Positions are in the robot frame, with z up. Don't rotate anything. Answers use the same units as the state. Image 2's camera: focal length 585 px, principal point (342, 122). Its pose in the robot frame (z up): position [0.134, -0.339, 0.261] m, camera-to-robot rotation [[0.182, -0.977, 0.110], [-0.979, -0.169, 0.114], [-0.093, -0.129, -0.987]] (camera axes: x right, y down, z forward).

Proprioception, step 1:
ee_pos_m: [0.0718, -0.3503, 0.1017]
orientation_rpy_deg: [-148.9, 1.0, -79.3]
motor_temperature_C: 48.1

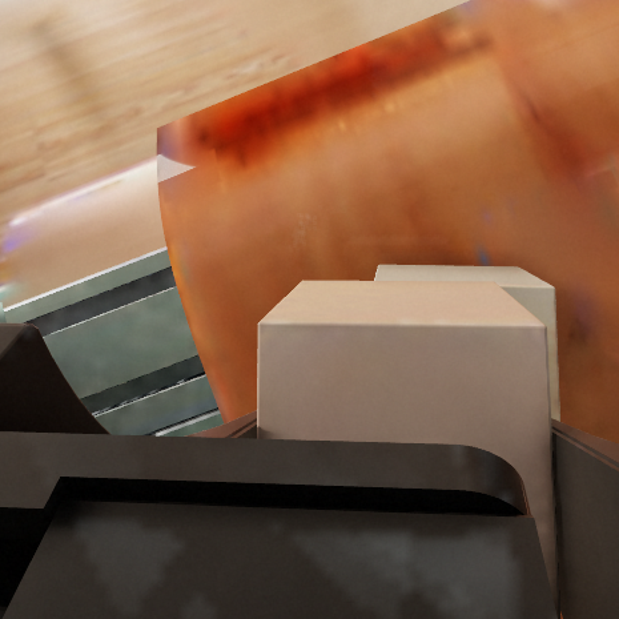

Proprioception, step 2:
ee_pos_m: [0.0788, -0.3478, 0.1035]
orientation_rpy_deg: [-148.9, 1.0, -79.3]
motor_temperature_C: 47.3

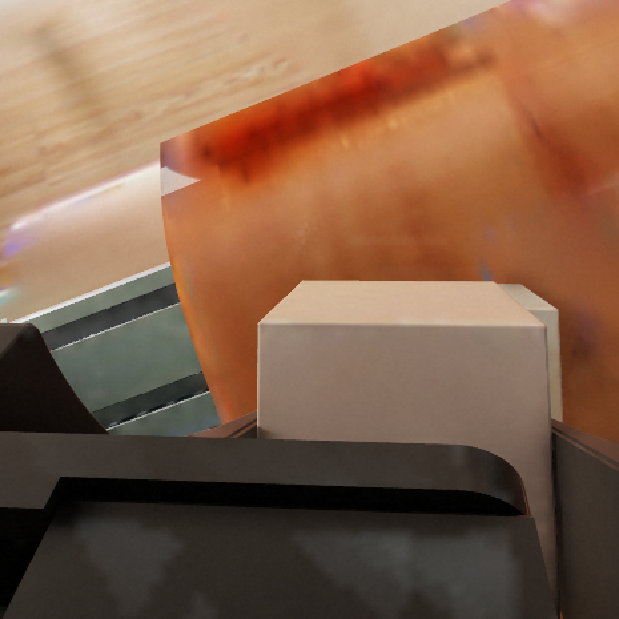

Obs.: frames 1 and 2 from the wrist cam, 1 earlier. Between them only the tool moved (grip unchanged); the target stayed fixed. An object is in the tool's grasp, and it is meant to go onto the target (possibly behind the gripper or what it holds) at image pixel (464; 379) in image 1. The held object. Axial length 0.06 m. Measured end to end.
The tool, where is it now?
[0.0788, -0.3478, 0.1035]
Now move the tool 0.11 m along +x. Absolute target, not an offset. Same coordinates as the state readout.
[0.1888, -0.3478, 0.1035]
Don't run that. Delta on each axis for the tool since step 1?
[0.0070, 0.0025, 0.0018]
